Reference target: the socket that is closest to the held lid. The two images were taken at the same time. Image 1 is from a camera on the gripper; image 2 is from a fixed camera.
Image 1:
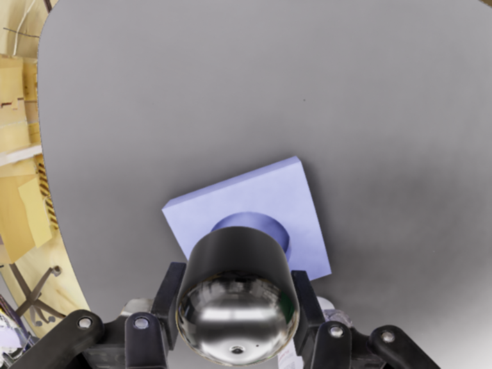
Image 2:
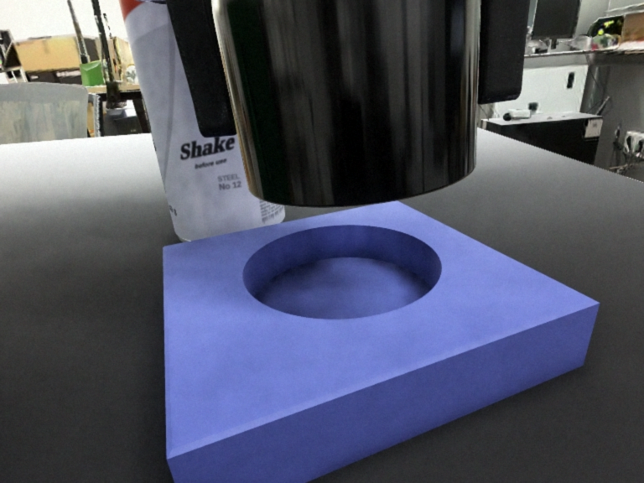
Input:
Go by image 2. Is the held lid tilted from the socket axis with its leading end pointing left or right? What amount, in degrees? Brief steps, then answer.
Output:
Leading end at (357, 169)
30 mm back along its center line: (345, 28)
If it were straight, that would be at (353, 27)
The difference has a component of 8.4 px left
At about 4.81 px/mm, that's 8.4 / 4.81 = 1.7 mm
Its back end leans asin(1.7 / 30) = 3° that way, so its leading end points right
Answer: 3 degrees right
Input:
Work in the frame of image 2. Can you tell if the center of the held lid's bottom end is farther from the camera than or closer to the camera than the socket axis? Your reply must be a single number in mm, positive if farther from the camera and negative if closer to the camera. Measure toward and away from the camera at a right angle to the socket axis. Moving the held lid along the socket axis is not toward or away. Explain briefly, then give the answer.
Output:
Image 2: leading end at (357, 169), socket at (340, 261)
Image 1: leading end at (237, 269), socket at (248, 250)
Let g be the gap along the axis, d the offset away from image 2's camera, and s the offset to the right in image 2
s ≈ 5.5 mm
In image 2 it looks 21.8 mm out along the axis: 0.89 g + 0.46 d - 0.01 s = 21.8
In image 1 it looks 10.5 mm out along the axis: 0.53 g + 0.85 d - 0.03 s = 10.5
Solving: g = 26.7 mm, d = -4.1 mm
Answer: -4.1
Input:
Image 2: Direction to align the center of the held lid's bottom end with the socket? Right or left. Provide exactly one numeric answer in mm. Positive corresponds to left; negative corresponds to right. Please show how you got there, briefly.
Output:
Leading end at (357, 169), socket at (340, 261)
Gap along the axis ≈ 26.8 mm
Pushed straight in, it lands at (360, 267)
Its miss has a component of 20.1 px right
Scale that way ≈ 3.65 px/mm
Offset = 20.1 / 3.65 = 5.5 mm
Answer: 5.5
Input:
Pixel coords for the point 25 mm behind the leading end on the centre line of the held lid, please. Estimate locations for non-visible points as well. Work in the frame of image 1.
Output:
(237, 301)
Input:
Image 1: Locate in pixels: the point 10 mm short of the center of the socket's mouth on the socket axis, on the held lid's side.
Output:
(248, 259)
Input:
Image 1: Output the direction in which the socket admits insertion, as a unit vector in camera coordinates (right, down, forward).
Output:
[0.04, -0.29, 0.96]
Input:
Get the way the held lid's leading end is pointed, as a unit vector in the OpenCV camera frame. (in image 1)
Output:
[-0.02, -0.29, 0.96]
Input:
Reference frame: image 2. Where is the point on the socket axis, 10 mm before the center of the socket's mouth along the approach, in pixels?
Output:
(338, 228)
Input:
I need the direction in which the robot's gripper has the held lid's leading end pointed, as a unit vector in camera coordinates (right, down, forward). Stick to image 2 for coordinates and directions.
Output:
[0.13, 0.90, 0.41]
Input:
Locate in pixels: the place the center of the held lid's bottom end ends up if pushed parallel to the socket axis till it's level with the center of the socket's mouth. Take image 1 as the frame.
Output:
(240, 244)
